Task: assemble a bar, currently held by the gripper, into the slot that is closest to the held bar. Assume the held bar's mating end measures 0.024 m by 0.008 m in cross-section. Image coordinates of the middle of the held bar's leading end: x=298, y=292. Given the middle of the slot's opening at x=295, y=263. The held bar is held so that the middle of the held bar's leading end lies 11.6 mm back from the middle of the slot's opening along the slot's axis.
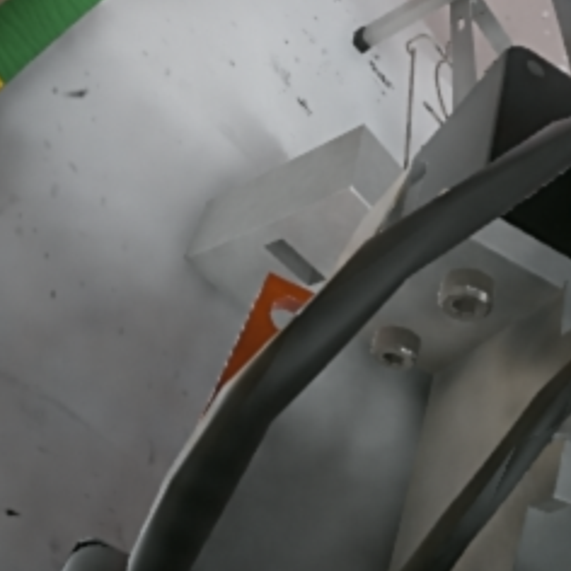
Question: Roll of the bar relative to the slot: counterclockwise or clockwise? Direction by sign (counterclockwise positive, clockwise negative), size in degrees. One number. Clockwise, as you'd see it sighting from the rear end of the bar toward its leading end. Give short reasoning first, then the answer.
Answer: Across its leading end, its midline runs from x=266, y=277 to x=329, y=307
Matched to the slot, that would run from x=276, y=269 to x=319, y=313
So it's rolled about 31° counterclockwise
Final answer: +31
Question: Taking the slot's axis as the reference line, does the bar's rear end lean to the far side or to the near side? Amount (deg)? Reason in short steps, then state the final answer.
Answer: Leading end at x=298, y=292
10 mm back along its center line: x=289, y=314
If it were straight, that would be at x=292, y=315
The difference has a component of 0.5 px to the near side
At about 1.62 px/mm, that's 0.5 / 1.62 = 0.3 mm
Its rear end leans asin(0.3 / 10) = 2° that way, so its leading end points to the far side
Final answer: near side, 2 deg
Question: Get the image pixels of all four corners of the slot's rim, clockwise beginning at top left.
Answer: x=262, y=245, x=282, y=238, x=327, y=279, x=308, y=286
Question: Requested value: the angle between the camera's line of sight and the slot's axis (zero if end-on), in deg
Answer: 52 deg
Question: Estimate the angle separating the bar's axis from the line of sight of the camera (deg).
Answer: 53 deg
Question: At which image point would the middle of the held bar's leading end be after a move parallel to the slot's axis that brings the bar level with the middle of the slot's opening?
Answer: x=304, y=266
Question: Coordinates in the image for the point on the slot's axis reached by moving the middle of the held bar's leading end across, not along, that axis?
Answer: x=289, y=288
